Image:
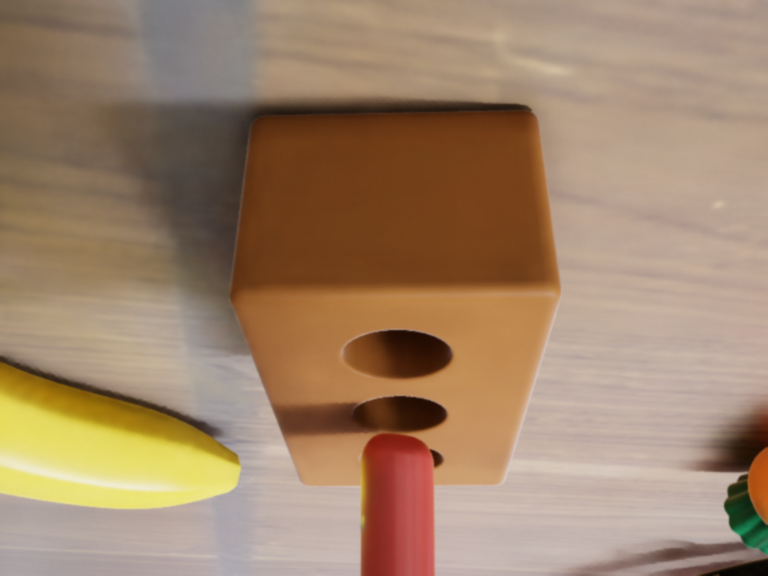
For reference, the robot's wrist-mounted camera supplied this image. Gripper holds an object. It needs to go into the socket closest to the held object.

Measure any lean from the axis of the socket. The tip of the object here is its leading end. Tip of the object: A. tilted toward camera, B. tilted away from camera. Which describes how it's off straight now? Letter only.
A
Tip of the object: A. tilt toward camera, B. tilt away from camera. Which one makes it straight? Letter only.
B
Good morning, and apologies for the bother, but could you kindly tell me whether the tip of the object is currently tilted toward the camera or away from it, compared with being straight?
Toward
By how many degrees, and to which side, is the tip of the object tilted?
4.6° to the right
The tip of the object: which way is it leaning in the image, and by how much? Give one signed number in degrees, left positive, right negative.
-4.6°
